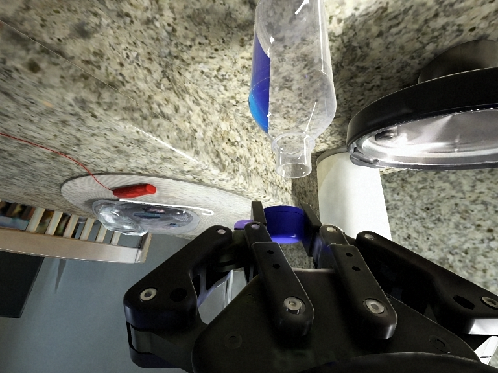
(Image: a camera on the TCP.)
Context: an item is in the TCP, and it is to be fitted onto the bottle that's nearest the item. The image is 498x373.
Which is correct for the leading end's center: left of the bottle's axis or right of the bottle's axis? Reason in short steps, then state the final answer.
Leading end at (281, 211), bottle at (293, 170)
Gap along the axis ≈ 28.6 mm
Pushed straight on, it lands at (281, 175)
Its miss has a component of 11.9 px left
Scale that way ≈ 1.39 px/mm
Offset = 11.9 / 1.39 = 8.6 mm
Answer: left
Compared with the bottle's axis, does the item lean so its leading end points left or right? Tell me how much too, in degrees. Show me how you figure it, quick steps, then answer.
Leading end at (281, 211)
10 mm back along its center line: (281, 226)
If it were straight, that would be at (281, 226)
The difference has a component of 0.4 px right
At about 1.49 px/mm, that's 0.4 / 1.49 = 0.3 mm
Its back end leans asin(0.3 / 10) = 2° that way, so its leading end points left
Answer: left, 2°
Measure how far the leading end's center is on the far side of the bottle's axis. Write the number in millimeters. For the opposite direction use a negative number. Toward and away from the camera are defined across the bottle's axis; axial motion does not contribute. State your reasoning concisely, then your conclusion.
Leading end at (281, 211), bottle at (293, 170)
Gap along the axis ≈ 28.6 mm
Pushed straight on, it lands at (281, 175)
Its miss has a component of 4.1 px away from the camera
Scale that way ≈ 0.62 px/mm
Offset = 4.1 / 0.62 = 6.6 mm
Answer: +6.6
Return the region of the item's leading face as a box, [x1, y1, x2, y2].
[259, 205, 303, 217]
